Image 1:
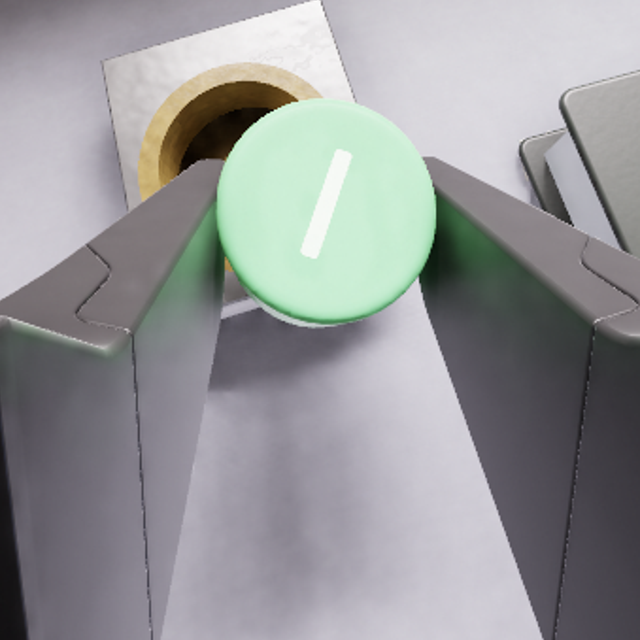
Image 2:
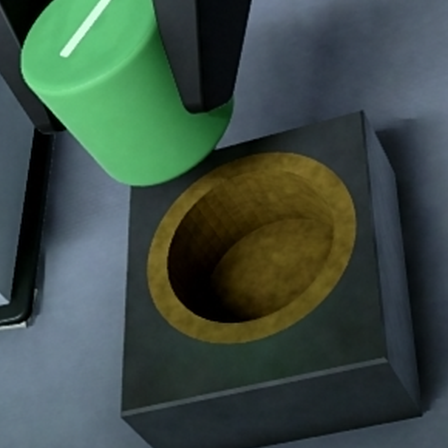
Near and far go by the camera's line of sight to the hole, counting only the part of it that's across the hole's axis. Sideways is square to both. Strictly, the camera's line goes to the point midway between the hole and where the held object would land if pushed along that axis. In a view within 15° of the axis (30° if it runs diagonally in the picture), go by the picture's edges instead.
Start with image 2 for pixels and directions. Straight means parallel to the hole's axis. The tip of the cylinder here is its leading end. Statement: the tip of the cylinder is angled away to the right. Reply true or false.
true

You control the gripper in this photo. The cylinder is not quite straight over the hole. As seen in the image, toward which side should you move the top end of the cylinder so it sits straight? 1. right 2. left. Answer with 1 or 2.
1

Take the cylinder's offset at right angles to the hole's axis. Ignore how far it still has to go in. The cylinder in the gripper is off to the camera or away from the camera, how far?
Away from the camera, 21.5 mm.

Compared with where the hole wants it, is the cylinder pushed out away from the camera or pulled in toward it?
Pushed out

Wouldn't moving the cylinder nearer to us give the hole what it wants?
Yes

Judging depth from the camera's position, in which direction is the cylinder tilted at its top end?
Away from the camera's position

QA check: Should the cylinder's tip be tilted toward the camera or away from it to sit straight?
The tip should be tilted 5° away from the camera.
